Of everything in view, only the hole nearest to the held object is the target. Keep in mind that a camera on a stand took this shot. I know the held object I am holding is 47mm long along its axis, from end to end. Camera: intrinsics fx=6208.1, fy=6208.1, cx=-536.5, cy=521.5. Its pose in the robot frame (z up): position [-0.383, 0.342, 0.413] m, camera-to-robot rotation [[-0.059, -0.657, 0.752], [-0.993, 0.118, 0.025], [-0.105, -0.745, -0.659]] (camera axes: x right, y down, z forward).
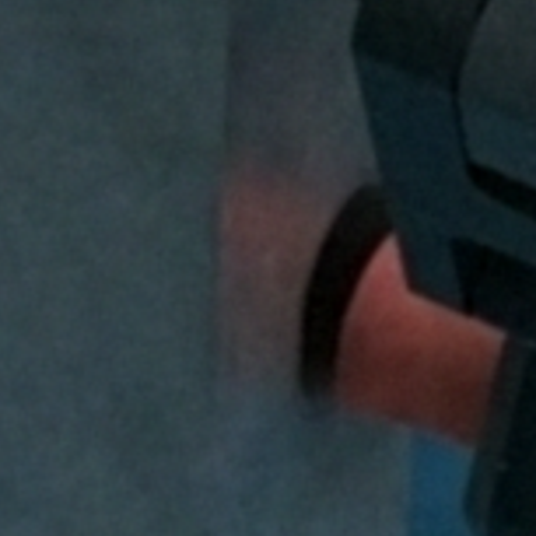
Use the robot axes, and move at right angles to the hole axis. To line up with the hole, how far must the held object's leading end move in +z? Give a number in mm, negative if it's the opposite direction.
2

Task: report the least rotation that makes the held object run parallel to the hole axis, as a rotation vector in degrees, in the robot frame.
[-2, 2, 1]

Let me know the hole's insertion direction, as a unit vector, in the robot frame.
[0.57, 0.82, 0.00]

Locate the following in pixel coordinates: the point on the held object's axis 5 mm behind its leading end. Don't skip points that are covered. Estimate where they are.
[435, 338]

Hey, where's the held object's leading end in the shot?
[378, 318]

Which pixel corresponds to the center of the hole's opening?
[348, 290]

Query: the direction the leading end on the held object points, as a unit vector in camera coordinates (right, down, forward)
[-0.84, -0.33, 0.43]

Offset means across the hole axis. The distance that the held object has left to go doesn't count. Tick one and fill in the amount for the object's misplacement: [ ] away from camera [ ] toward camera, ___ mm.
Away from camera, 1 mm

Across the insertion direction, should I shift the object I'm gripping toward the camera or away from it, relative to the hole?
I should shift it toward the camera.

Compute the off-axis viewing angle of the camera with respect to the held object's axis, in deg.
72

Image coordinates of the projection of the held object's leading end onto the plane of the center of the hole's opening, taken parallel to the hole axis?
[348, 310]

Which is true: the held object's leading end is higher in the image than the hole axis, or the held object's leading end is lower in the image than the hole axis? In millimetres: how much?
2 mm lower

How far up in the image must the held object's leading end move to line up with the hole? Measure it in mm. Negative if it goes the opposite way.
2

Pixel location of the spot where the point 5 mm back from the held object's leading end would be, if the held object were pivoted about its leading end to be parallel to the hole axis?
[436, 335]

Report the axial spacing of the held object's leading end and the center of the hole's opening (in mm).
3

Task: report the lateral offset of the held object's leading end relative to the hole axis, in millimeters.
2
